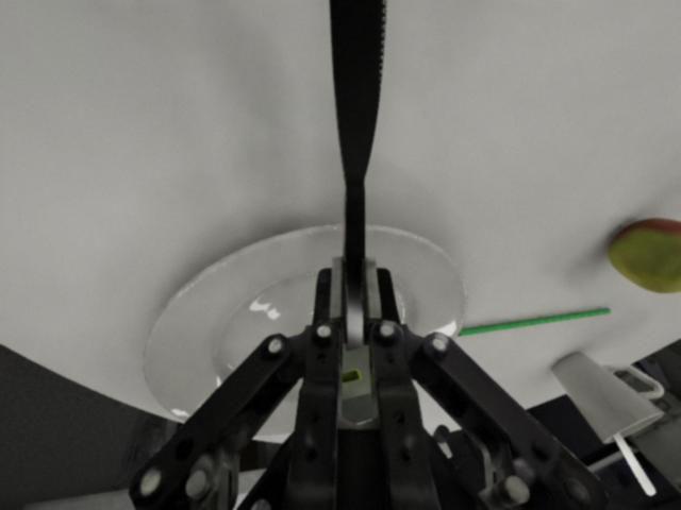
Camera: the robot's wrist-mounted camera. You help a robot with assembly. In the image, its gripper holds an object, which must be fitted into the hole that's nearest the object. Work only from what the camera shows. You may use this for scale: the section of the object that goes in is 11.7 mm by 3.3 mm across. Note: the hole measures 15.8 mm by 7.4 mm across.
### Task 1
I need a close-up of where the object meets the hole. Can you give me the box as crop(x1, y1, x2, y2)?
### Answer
crop(300, 300, 420, 420)
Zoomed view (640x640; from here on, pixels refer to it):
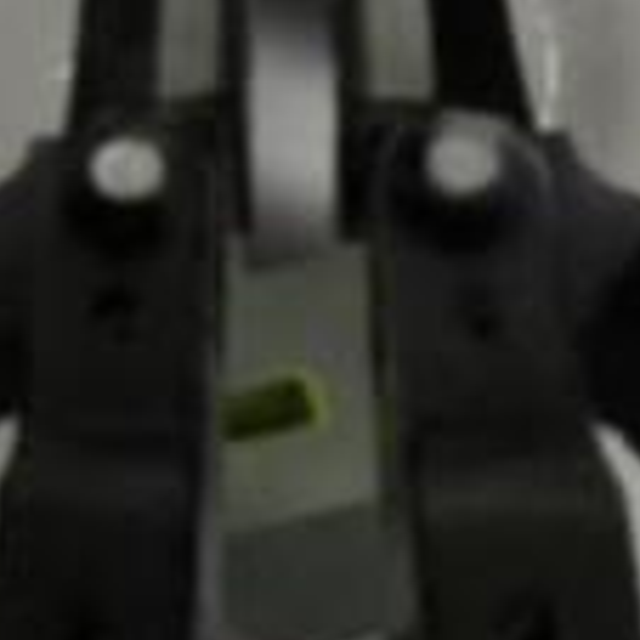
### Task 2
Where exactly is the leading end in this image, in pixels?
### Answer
x=284, y=256
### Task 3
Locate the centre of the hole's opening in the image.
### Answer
x=254, y=411
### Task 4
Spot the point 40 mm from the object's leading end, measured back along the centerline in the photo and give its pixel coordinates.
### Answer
x=284, y=30
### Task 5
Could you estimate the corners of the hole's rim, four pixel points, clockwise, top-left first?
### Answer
x=191, y=398, x=300, y=375, x=318, y=424, x=206, y=449
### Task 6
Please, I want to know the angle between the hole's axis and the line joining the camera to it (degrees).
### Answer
31°
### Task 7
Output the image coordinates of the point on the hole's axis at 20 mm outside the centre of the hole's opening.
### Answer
x=271, y=325
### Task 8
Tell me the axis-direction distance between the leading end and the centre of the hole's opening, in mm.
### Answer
34.4 mm
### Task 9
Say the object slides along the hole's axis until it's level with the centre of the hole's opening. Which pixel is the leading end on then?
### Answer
x=253, y=410
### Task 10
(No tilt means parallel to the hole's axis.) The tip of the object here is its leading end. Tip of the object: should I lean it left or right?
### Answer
Left.
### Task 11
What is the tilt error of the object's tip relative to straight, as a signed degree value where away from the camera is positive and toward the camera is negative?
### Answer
+2°
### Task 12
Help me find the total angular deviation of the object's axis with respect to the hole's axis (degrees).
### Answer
7°
